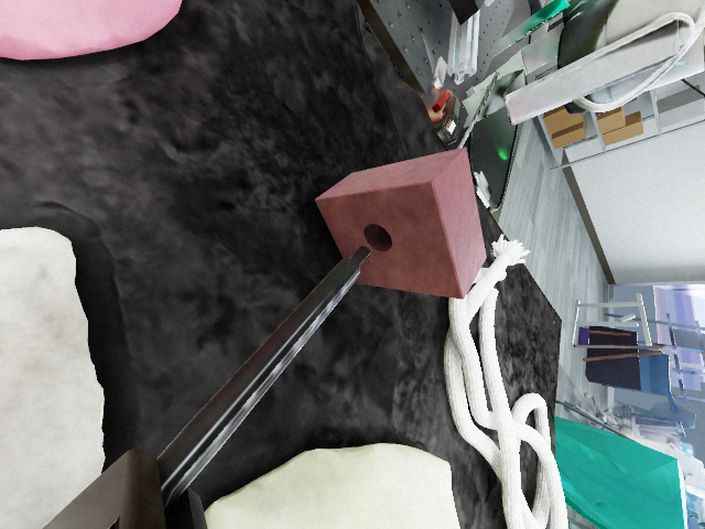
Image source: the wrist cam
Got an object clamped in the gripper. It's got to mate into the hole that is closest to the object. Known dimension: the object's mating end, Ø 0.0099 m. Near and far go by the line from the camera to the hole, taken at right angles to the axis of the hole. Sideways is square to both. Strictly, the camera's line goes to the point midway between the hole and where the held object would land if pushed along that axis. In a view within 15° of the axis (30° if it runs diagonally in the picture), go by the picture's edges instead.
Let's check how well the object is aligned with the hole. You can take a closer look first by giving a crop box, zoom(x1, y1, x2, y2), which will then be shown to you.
zoom(310, 180, 440, 310)
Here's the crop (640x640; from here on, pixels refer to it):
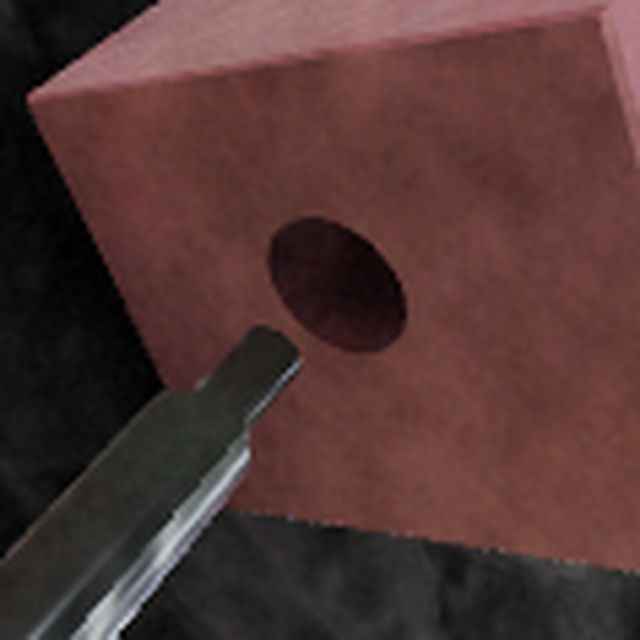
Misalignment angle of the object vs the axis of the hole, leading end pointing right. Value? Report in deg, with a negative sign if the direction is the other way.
-2
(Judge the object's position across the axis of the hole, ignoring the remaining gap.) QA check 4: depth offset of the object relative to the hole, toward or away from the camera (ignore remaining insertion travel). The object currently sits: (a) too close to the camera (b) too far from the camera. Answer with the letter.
a
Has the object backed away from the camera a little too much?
No
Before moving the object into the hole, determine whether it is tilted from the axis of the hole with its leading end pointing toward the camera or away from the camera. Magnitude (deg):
Away, 7 degrees
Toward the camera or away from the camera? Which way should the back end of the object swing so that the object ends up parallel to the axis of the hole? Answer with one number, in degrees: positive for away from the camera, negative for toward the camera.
7
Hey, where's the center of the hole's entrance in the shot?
(335,287)
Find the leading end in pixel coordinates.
(271,354)
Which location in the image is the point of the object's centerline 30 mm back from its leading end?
(81,571)
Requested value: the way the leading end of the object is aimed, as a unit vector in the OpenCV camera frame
[0.50, -0.57, 0.65]
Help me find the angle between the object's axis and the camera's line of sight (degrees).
46 degrees
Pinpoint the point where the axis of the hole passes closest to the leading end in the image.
(258,366)
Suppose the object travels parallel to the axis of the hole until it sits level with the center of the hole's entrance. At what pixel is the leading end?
(348,274)
